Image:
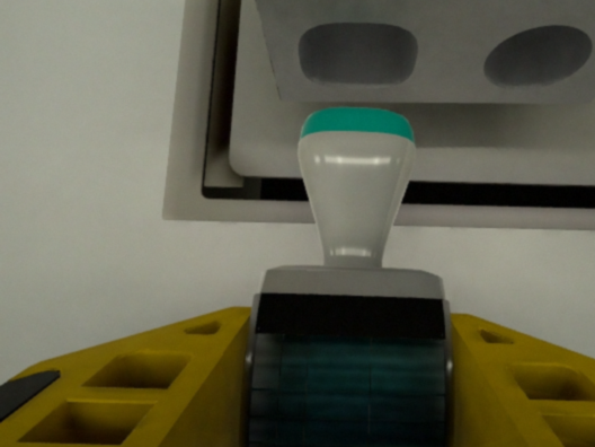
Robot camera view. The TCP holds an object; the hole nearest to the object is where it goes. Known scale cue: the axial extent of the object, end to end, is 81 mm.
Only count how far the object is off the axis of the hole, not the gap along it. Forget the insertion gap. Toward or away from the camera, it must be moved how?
Toward the camera

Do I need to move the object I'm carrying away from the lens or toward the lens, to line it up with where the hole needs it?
I need to move it toward the lens.

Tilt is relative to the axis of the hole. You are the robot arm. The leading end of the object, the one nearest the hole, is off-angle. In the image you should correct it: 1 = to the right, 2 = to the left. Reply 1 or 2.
2
